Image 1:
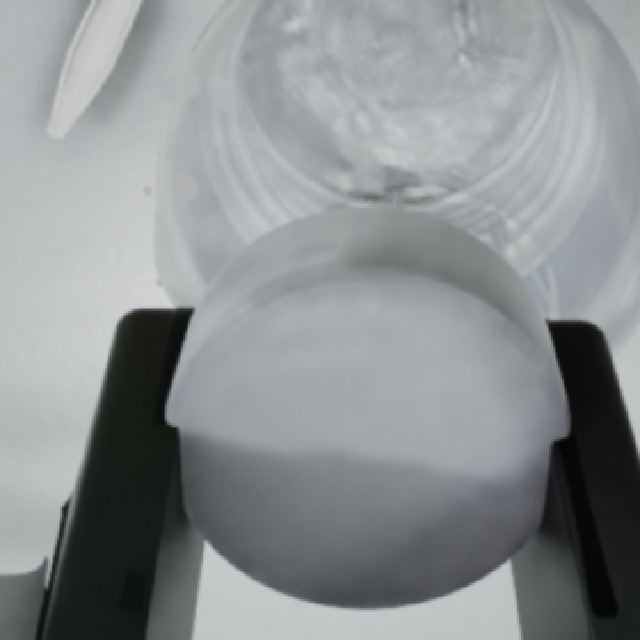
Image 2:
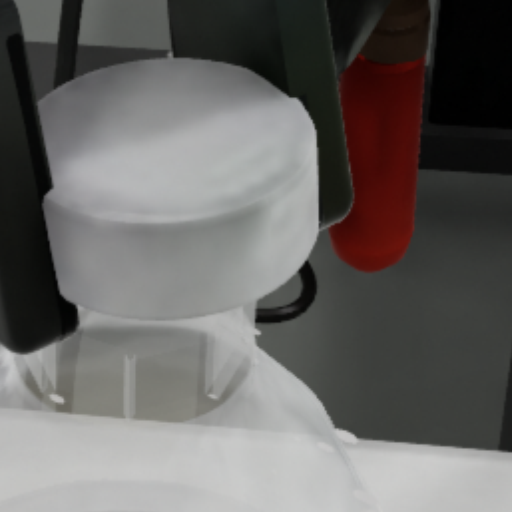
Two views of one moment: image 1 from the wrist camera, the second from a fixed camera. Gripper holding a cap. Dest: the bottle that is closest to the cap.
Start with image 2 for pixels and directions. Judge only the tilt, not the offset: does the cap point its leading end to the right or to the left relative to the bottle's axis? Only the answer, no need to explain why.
Right
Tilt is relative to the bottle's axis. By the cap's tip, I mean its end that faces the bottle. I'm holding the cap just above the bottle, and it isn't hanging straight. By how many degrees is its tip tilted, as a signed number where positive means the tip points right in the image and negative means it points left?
4°
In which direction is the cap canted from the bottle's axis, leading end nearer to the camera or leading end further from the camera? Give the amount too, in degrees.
Nearer, 6°
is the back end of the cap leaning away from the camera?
yes
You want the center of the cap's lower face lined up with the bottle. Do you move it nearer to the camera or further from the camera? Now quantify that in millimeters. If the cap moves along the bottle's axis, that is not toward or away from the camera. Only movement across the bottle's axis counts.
Nearer, 2.6 mm
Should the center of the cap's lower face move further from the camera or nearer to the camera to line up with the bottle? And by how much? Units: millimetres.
Nearer, 2.6 mm
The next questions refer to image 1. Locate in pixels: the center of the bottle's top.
(422, 356)
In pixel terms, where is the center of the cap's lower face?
(369, 372)
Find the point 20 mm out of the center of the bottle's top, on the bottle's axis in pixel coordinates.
(431, 465)
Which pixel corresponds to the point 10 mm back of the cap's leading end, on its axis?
(368, 439)
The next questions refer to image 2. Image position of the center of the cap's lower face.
(169, 235)
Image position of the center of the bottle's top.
(132, 277)
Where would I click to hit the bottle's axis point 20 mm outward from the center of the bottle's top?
(135, 119)
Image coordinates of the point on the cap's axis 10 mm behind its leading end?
(164, 151)
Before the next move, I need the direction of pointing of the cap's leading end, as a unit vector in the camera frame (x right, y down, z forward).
[0.07, 0.81, 0.58]
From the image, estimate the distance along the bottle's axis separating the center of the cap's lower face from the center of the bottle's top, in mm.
3.4 mm
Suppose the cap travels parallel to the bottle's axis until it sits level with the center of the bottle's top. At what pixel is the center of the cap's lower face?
(168, 261)
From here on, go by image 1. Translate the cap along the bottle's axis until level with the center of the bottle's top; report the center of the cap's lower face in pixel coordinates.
(369, 357)
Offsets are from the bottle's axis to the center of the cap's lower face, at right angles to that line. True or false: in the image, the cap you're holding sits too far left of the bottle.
True
